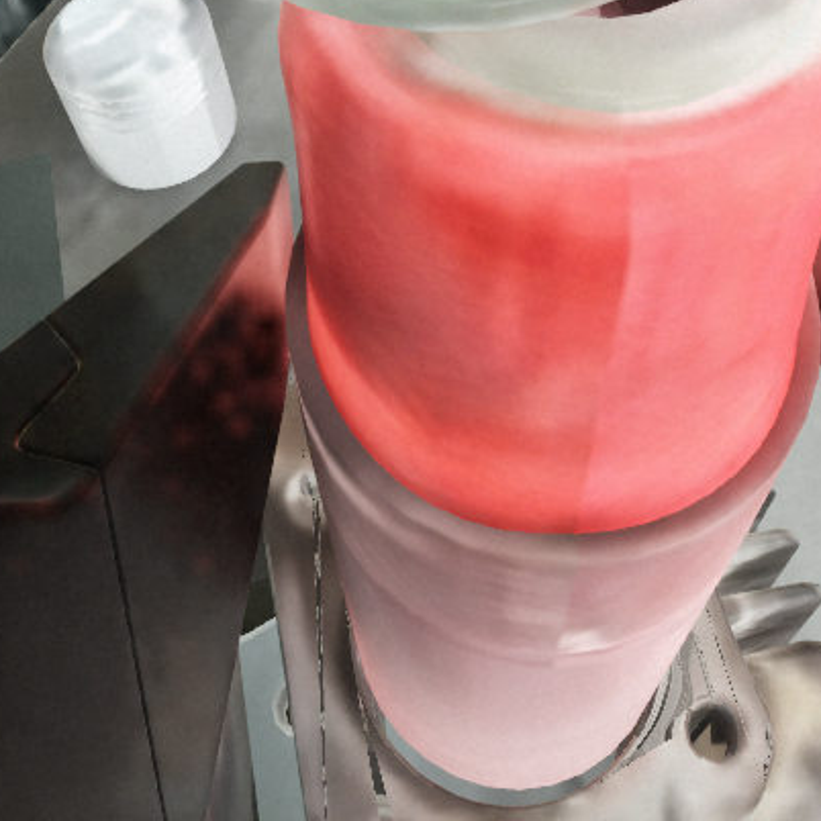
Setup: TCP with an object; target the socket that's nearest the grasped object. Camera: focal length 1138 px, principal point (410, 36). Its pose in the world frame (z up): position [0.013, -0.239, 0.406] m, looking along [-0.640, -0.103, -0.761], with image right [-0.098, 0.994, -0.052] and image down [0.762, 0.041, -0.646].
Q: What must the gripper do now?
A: It's lined up and straight, so slide it straight in.
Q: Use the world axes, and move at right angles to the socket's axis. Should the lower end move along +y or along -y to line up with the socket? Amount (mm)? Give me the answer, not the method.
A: 0.2 mm -y
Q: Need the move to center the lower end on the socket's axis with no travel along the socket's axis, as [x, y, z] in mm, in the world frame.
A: [0.0, -0.2, 0.0]
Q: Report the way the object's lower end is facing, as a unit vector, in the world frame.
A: [0.04, -0.02, -1.00]
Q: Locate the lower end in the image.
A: (507, 608)
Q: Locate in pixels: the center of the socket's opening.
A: (505, 624)
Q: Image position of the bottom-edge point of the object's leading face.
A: (516, 789)
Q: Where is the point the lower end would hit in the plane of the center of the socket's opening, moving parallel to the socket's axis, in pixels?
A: (506, 624)
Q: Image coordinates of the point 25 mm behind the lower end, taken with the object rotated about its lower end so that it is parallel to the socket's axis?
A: (509, 559)
